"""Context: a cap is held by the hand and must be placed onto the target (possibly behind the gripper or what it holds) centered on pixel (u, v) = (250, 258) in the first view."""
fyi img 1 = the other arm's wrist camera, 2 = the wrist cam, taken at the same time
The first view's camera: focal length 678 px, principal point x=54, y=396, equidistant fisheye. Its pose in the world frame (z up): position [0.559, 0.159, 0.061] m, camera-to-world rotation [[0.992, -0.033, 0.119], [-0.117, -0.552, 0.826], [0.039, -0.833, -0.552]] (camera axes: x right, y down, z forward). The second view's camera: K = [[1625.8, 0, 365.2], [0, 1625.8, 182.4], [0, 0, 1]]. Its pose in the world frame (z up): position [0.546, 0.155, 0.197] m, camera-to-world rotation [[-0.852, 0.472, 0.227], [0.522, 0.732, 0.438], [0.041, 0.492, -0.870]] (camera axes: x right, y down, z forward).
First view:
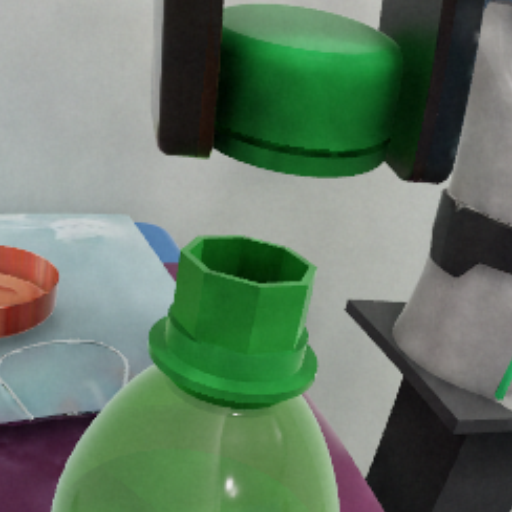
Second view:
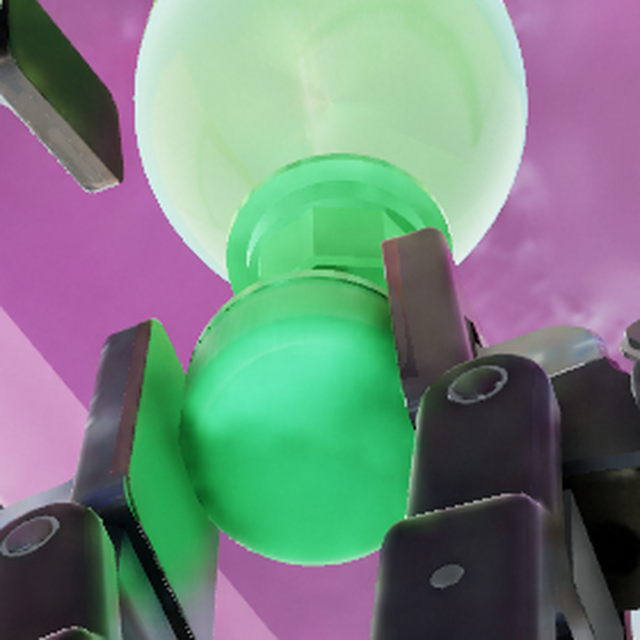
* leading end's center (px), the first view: x=290, y=130
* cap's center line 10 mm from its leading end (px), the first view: x=298, y=68
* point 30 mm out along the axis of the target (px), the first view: x=275, y=86
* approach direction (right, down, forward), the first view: [-0.04, 0.83, 0.55]
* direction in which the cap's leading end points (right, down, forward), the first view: [0.06, 0.68, 0.73]
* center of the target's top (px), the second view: x=343, y=329
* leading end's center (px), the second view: x=314, y=390
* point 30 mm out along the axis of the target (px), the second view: x=351, y=478
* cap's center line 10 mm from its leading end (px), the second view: x=314, y=425
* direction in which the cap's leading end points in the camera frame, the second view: [-0.03, -0.26, 0.96]
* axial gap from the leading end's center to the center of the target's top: 25 mm
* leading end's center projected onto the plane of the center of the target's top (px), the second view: x=312, y=274
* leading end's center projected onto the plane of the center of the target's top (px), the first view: x=264, y=281

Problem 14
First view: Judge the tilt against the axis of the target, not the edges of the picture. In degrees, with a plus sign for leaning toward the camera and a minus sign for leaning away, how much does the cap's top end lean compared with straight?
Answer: +14°

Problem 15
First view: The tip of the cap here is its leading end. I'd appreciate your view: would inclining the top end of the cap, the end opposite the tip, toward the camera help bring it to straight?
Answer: No

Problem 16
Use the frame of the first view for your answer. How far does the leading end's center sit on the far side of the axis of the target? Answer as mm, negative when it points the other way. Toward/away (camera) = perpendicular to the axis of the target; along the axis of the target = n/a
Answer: -9

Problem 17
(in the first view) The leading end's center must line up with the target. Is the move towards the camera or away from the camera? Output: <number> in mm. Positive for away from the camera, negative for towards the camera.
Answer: 9

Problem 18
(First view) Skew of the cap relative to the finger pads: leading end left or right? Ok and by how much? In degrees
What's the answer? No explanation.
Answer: 1° right

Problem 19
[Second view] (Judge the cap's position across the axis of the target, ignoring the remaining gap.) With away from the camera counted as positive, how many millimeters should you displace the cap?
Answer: 9 mm
